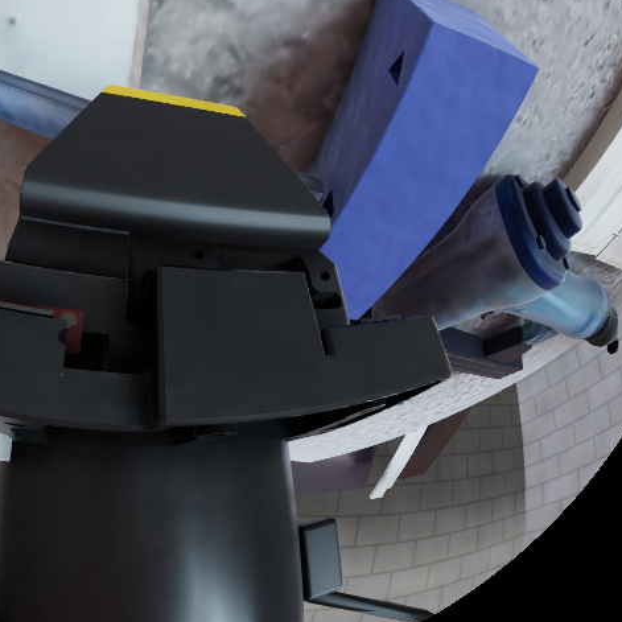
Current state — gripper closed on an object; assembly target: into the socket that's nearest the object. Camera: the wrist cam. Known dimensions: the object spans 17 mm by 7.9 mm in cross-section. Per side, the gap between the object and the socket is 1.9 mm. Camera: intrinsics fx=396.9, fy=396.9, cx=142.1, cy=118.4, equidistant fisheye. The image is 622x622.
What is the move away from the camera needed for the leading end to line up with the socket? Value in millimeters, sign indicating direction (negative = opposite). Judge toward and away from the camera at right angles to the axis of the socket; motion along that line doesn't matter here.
-3.5
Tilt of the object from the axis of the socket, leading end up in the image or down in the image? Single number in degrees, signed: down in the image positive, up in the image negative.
4
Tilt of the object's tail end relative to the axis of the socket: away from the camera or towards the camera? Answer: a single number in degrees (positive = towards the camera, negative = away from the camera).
6
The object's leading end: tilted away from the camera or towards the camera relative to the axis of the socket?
Away
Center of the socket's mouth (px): [321, 220]
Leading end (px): [312, 202]
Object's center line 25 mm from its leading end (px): [248, 181]
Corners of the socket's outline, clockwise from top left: [331, 188], [334, 212], [309, 251], [309, 227]
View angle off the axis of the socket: 72°
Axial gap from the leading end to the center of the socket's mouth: 3.8 mm
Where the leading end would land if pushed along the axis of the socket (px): [322, 205]
